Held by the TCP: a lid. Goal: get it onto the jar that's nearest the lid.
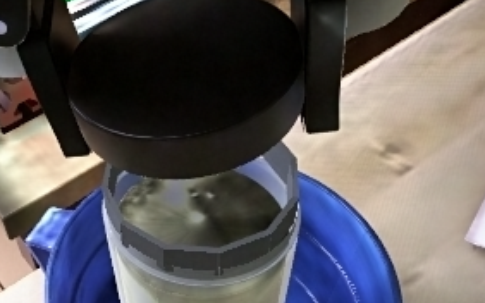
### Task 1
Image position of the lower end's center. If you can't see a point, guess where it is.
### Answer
(185, 98)

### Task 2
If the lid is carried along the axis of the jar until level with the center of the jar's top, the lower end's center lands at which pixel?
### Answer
(186, 137)

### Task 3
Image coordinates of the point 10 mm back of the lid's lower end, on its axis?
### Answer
(179, 65)

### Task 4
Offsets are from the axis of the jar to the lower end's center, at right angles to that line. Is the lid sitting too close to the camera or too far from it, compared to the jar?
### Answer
Too far

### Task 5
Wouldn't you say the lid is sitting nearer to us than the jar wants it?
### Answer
No

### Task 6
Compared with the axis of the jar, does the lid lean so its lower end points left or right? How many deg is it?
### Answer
Right, 7.4°

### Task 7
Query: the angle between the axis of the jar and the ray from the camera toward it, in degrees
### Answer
41.6°

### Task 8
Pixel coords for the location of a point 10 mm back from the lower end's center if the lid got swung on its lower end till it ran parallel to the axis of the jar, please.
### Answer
(185, 64)

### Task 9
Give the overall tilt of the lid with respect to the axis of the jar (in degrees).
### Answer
7.6°
